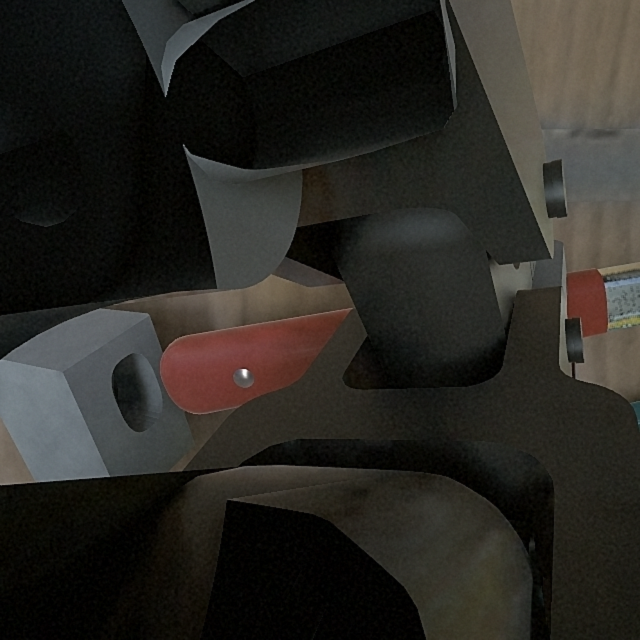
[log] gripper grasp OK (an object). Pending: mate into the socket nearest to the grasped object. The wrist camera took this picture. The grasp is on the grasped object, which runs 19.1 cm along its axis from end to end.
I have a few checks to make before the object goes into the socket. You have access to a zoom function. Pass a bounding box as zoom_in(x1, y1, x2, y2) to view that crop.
zoom_in(30, 240, 360, 570)
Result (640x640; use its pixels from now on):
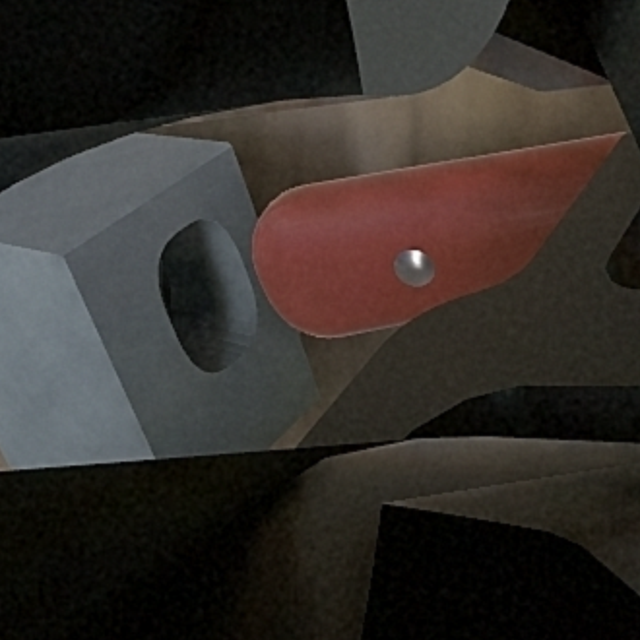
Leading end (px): (266, 271)
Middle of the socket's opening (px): (210, 296)
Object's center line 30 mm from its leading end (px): (526, 225)
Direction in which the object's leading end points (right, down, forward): [-0.96, 0.18, 0.22]
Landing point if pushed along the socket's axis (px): (222, 263)
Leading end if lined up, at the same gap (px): (254, 305)

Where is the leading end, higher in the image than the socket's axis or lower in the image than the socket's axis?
Higher

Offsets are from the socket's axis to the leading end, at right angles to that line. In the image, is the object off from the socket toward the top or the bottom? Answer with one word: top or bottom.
top

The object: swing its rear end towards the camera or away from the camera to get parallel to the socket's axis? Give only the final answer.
Towards
